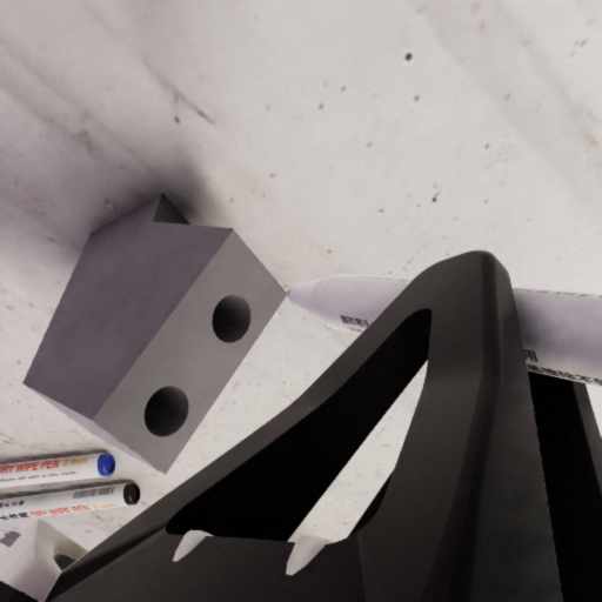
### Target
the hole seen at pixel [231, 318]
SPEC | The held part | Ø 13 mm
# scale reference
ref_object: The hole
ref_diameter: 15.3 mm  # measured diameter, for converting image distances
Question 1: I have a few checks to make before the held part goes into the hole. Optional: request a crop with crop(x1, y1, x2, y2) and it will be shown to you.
crop(130, 60, 480, 410)
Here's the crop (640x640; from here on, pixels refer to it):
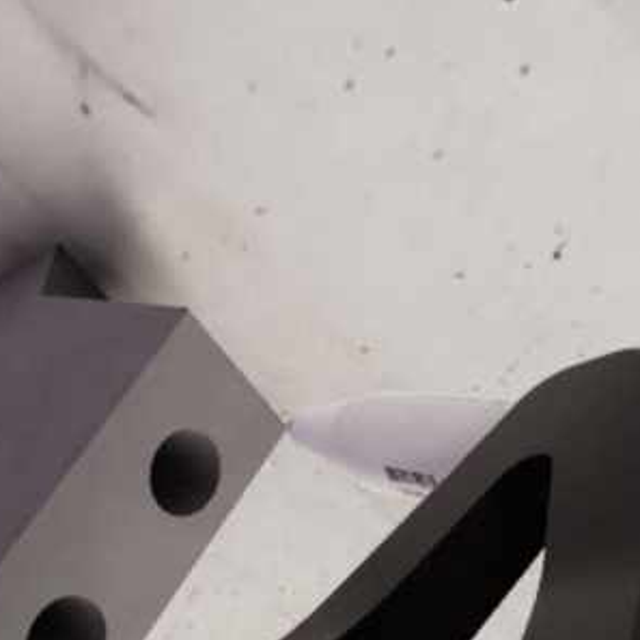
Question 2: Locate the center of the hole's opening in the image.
(185, 472)
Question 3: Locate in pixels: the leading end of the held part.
(292, 427)
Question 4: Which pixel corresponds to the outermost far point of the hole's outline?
(219, 479)
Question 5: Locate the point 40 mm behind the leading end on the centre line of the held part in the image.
(441, 449)
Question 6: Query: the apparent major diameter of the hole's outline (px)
89 px
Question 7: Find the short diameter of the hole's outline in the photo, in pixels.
69 px
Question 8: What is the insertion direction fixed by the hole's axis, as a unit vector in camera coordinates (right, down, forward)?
[-0.68, -0.13, 0.72]
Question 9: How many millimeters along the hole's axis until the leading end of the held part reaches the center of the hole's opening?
35.0 mm
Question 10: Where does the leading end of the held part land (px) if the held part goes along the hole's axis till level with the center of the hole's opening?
(150, 402)
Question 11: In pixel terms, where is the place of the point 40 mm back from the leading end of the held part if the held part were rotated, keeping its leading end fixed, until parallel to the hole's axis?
(508, 465)
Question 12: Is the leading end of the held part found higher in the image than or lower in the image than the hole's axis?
Higher
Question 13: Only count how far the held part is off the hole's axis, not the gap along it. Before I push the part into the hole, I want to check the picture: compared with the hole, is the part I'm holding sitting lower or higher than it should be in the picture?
higher
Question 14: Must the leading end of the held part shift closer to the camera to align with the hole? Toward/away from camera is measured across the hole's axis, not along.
No
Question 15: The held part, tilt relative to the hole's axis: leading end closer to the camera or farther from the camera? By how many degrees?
Farther, 16 degrees
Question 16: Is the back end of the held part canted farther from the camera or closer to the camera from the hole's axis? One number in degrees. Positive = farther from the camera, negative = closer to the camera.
-16
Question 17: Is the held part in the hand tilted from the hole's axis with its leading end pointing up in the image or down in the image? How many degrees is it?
0 degrees
